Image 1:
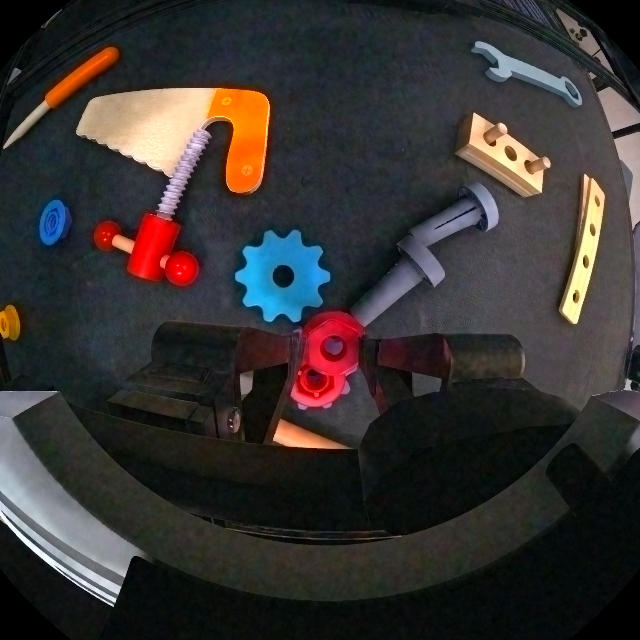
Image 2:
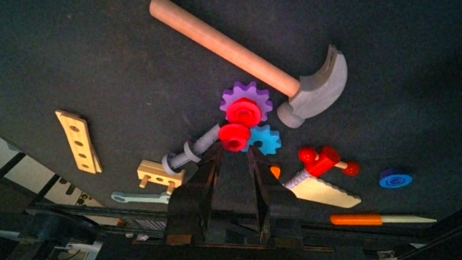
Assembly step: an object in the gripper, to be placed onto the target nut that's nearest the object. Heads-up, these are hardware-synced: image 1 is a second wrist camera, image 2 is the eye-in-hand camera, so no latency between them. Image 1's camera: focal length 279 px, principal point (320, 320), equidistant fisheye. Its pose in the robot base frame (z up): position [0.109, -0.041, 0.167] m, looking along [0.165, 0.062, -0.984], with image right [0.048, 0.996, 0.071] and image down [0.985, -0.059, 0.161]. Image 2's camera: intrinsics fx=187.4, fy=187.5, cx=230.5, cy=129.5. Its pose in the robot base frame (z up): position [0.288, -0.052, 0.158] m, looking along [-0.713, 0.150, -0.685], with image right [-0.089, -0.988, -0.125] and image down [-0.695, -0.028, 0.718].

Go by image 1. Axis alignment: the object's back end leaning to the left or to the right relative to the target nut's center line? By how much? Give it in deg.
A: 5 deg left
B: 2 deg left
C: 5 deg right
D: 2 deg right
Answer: A

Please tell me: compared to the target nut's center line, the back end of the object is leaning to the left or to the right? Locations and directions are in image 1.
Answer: left

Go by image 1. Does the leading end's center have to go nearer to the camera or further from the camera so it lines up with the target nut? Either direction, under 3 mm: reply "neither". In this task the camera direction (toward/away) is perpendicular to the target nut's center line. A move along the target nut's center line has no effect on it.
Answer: further

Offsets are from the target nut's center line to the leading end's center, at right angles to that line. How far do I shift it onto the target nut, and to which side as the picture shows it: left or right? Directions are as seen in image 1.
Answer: 14.5 mm to the left

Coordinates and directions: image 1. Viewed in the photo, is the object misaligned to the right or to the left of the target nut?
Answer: Right
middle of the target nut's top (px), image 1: (315, 379)
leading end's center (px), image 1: (333, 343)
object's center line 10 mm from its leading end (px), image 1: (333, 347)
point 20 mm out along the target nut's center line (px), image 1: (317, 394)
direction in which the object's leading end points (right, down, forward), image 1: [0.04, -0.10, 0.99]
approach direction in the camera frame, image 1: [-0.07, -0.16, 0.98]
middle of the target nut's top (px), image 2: (243, 116)
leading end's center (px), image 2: (234, 134)
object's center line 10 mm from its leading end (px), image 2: (234, 141)
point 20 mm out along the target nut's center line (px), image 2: (242, 131)
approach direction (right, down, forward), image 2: [0.12, -0.72, 0.68]
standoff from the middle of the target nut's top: 0.45 cm
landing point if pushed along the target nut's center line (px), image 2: (235, 131)
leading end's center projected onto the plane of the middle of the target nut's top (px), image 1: (332, 341)

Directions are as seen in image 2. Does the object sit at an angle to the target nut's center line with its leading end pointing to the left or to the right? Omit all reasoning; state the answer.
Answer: left

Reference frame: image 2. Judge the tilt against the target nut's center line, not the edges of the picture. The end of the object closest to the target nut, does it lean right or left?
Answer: It leans left.
